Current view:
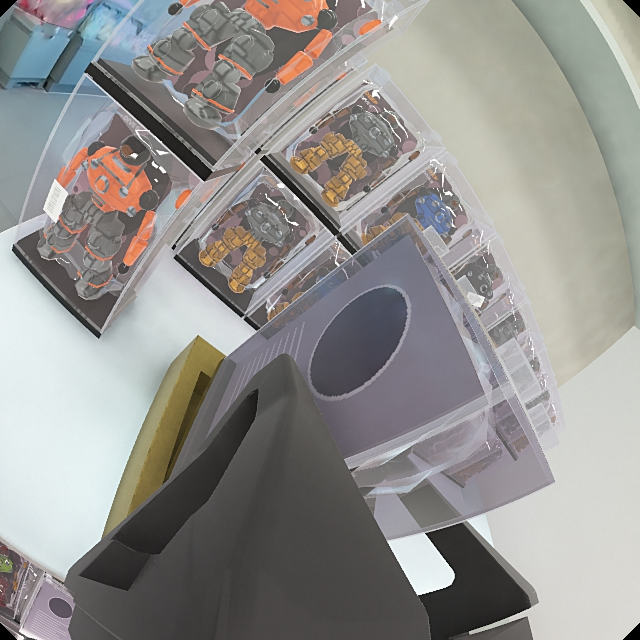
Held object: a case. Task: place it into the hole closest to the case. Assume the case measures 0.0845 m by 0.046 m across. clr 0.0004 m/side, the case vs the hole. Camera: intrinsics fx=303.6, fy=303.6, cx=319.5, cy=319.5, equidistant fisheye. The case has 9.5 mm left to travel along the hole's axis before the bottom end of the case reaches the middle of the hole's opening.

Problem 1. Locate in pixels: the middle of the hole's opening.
(219, 457)
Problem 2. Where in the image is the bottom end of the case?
(229, 452)
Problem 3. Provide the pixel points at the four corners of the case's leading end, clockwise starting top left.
(219, 361), (282, 409), (249, 555), (151, 512)
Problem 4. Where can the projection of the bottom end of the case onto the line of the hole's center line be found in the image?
(230, 452)
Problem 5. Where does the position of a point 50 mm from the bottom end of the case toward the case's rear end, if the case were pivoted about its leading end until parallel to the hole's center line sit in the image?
(309, 408)
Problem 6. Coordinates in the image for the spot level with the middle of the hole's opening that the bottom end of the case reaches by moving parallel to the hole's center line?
(218, 458)
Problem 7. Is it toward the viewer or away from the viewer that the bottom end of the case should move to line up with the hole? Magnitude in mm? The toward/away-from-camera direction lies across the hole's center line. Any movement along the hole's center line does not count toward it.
away, 0.6 mm
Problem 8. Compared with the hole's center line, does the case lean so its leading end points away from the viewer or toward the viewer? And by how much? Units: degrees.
away, 4°
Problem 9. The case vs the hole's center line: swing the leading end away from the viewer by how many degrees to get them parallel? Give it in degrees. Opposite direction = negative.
-4
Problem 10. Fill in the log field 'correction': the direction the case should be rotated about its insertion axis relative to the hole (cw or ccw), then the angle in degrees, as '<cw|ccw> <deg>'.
ccw 5
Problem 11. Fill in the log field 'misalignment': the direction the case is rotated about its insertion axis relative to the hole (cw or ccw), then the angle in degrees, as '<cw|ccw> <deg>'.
cw 5
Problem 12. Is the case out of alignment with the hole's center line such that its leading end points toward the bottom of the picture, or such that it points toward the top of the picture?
up
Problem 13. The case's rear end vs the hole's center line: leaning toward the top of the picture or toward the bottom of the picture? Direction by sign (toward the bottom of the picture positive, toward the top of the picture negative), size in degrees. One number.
2
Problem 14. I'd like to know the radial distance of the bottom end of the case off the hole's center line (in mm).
0.6 mm
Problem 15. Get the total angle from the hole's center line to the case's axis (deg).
4°
